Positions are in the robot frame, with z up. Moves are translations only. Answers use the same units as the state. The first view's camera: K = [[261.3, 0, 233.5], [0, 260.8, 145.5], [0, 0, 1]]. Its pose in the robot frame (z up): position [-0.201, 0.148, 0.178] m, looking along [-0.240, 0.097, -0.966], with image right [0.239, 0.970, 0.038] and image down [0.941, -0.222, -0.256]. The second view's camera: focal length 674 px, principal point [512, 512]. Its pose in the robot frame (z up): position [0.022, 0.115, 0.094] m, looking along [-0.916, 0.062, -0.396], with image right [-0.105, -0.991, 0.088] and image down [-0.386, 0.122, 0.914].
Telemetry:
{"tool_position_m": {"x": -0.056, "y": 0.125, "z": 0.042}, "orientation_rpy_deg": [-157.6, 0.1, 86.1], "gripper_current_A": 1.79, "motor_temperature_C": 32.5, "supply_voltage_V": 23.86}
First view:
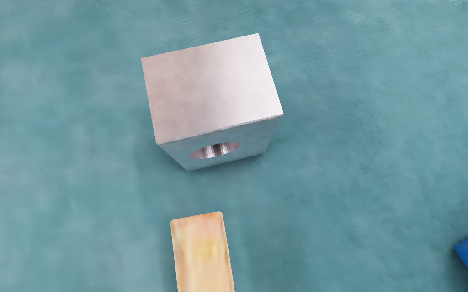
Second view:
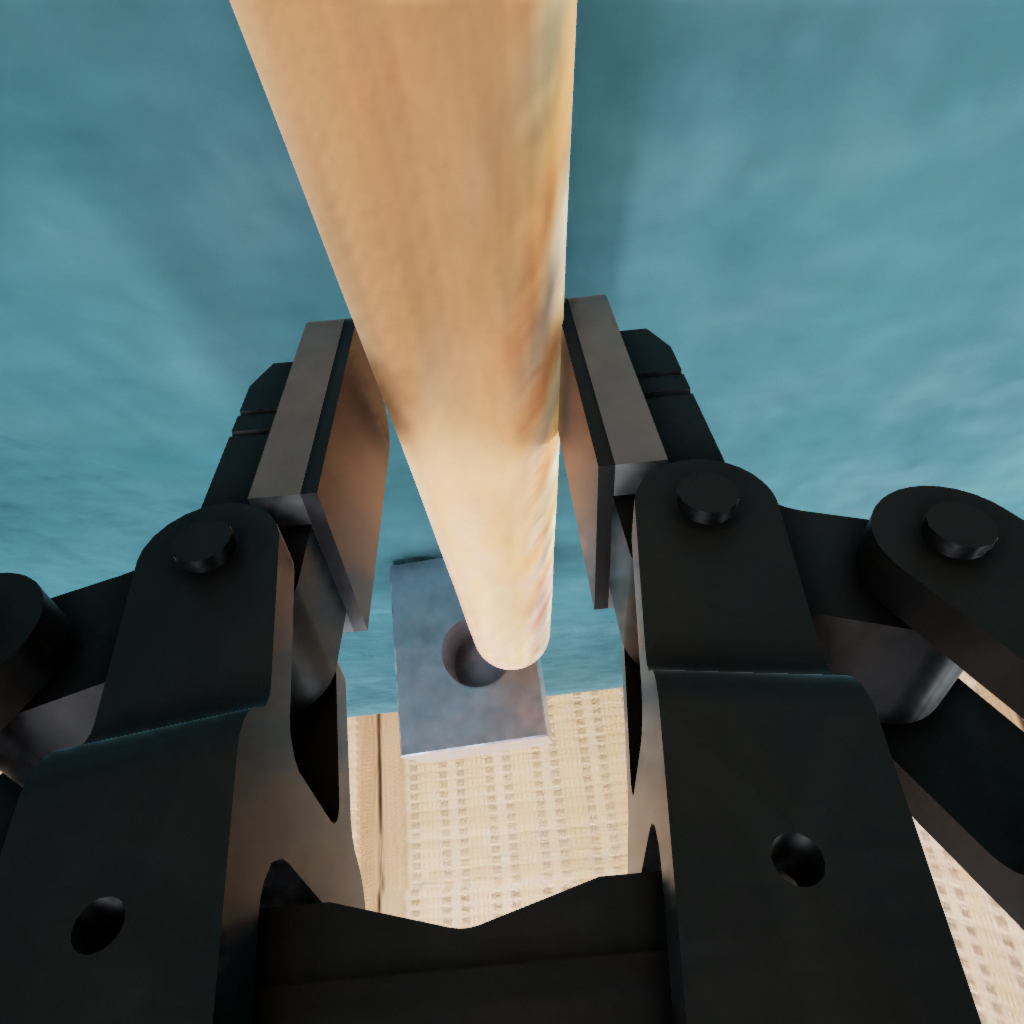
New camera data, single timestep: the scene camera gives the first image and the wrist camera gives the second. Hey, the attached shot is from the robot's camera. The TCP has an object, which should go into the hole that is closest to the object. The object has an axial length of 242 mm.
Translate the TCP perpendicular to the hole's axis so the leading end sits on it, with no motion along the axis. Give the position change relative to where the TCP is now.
{"x": 0.000, "y": 0.016, "z": -0.002}
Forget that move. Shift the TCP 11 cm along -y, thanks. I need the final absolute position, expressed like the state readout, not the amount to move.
{"x": -0.056, "y": 0.015, "z": 0.042}
